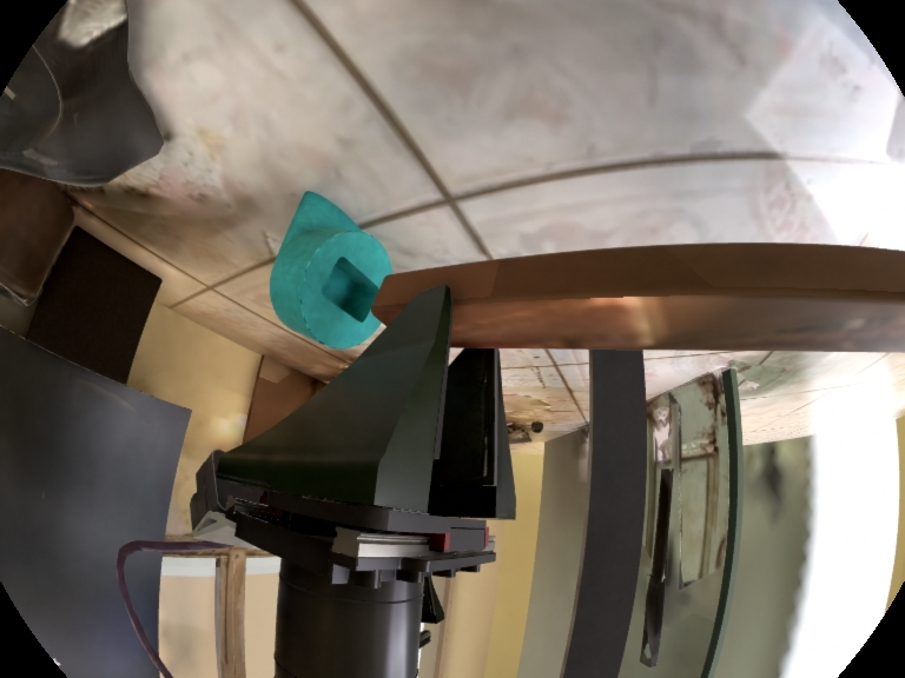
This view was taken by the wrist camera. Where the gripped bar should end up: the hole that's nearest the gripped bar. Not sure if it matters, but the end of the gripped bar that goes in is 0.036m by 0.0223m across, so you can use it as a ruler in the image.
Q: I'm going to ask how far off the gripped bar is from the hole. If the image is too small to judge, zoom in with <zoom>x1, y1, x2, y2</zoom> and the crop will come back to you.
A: <zoom>210, 90, 700, 580</zoom>
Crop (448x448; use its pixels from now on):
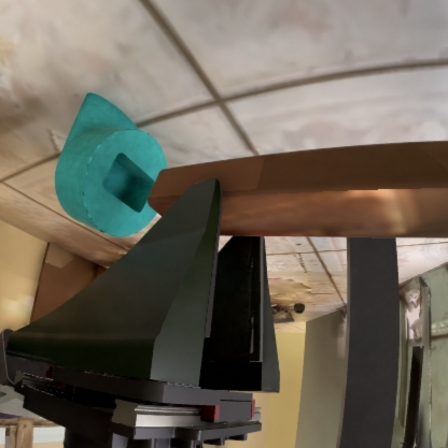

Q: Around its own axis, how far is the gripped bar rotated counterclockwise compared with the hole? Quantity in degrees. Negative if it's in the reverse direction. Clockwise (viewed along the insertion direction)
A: -4

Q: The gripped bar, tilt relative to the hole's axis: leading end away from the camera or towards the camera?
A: away

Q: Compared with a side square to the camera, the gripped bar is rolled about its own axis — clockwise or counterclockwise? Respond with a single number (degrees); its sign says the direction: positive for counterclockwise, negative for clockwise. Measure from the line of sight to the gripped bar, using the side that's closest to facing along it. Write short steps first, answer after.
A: Across its leading end, its midline runs from (167, 221) to (181, 186)
Square to the camera, that would run from (175, 224) to (173, 182)
So it's rolled about 34° clockwise
Final answer: -34

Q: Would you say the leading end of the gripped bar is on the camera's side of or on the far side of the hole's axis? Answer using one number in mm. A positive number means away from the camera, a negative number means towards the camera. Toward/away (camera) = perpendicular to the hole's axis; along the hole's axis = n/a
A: 5.5

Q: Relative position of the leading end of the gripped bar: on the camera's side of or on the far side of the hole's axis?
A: far side

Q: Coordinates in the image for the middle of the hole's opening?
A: (130, 183)

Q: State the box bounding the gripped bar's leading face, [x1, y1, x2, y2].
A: [145, 166, 199, 237]

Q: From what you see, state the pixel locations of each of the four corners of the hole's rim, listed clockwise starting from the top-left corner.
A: (120, 150), (156, 182), (139, 214), (99, 185)

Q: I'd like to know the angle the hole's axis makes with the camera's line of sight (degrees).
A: 40

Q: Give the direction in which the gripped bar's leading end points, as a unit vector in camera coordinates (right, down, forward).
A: [-0.83, -0.01, 0.56]

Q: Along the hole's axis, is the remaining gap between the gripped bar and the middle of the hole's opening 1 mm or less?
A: no

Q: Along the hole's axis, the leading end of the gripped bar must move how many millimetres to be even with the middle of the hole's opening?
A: 33.0 mm

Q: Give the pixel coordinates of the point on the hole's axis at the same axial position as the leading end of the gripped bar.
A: (170, 193)

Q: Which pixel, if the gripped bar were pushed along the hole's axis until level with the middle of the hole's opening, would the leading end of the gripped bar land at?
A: (135, 193)
